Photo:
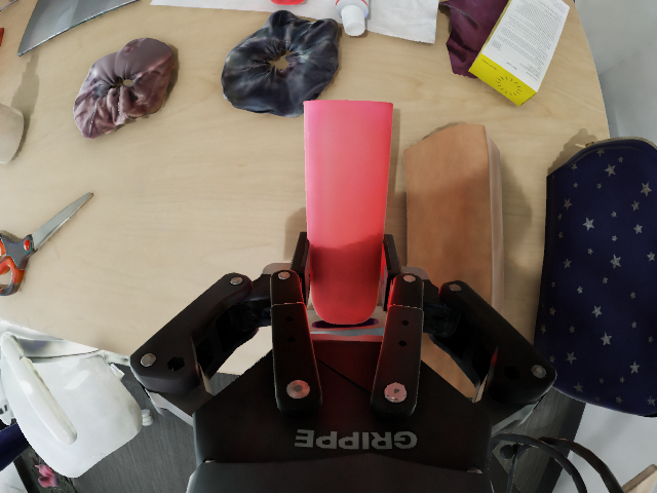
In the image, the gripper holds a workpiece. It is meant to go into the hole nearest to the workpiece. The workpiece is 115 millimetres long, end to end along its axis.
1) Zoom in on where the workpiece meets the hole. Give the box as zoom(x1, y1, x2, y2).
zoom(220, 100, 550, 430)
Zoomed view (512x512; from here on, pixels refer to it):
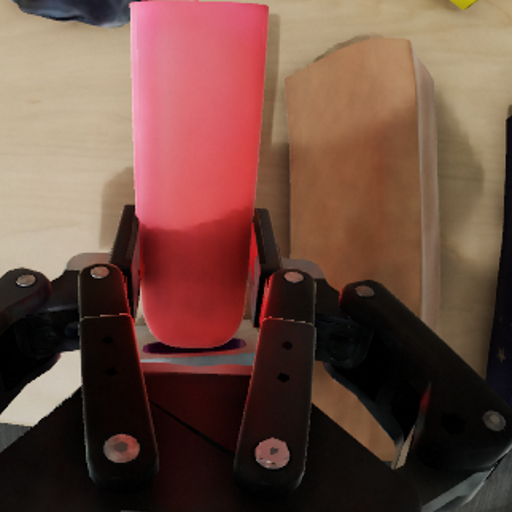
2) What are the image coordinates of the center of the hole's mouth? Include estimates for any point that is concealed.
(194, 345)
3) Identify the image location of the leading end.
(193, 341)
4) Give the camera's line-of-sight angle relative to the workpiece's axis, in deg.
57
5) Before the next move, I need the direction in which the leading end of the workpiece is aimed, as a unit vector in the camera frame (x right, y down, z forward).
[-0.01, 0.94, 0.34]
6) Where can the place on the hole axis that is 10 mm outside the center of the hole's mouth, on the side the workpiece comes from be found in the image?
(193, 320)
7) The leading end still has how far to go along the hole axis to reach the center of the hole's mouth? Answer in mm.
4 mm
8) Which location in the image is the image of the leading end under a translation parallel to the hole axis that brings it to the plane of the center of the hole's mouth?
(194, 350)
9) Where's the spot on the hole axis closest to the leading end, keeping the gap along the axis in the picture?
(193, 336)
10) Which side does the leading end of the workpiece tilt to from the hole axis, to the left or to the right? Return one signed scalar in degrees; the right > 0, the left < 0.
-4
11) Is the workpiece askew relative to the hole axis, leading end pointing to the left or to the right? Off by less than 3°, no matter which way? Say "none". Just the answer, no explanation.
left
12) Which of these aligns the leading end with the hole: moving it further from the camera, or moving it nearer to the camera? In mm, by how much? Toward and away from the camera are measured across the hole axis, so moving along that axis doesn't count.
Can't tell exactly from this view: probably between 3 mm further and 13 mm further. A closer look or another angle would help.
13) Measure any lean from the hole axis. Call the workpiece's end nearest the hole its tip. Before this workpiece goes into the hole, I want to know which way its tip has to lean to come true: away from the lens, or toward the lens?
Toward the lens
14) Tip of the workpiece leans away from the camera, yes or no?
Yes
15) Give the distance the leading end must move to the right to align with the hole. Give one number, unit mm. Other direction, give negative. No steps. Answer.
0
